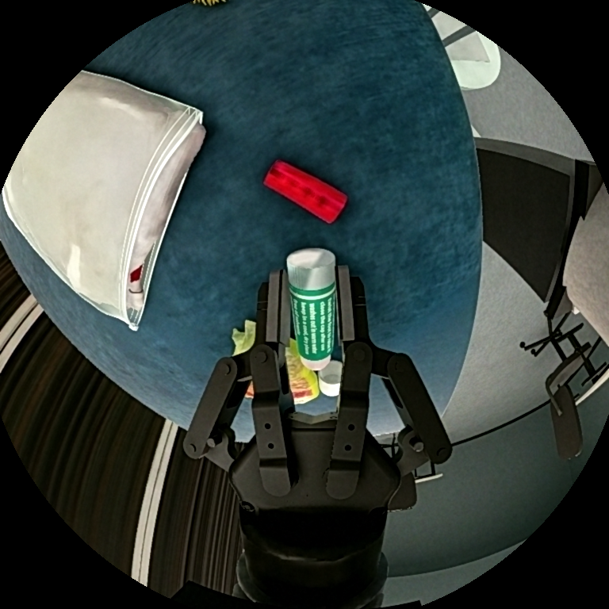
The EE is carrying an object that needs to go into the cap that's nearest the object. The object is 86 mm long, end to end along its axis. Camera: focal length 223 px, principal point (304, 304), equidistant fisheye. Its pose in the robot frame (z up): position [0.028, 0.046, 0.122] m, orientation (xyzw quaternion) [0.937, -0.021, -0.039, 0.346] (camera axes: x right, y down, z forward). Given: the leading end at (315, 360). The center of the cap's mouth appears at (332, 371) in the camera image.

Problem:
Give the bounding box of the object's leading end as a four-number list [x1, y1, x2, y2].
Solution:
[303, 351, 328, 370]

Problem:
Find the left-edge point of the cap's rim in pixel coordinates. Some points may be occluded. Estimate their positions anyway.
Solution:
(320, 371)

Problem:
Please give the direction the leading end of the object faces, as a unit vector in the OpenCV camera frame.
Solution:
[0.06, 0.80, 0.60]

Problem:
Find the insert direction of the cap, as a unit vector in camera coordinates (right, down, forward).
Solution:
[0.07, 0.76, 0.64]

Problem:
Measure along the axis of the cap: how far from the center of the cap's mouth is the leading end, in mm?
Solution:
30 mm

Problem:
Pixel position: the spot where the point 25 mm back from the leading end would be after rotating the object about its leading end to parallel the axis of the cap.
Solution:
(314, 340)

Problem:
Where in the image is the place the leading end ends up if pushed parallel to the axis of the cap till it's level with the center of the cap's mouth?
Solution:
(316, 380)

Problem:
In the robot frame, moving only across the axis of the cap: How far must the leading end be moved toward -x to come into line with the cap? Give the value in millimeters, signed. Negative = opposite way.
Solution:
-14

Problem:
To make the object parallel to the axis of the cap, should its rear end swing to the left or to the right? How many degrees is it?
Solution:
0°

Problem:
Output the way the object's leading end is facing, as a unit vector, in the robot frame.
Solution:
[0.00, -1.00, 0.06]

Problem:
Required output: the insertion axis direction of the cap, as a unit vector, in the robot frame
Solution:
[0.00, -1.00, 0.00]

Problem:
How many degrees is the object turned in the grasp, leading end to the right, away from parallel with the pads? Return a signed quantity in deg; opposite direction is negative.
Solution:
-3

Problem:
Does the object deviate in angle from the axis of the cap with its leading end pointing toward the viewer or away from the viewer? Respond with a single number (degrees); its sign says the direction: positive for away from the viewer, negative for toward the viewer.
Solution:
-3

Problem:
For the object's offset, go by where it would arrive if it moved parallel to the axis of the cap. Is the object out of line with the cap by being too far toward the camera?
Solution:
Yes

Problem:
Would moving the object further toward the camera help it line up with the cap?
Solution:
No

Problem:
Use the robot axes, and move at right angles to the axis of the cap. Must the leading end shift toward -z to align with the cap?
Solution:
yes

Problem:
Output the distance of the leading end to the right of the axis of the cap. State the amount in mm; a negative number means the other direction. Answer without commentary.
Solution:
-14
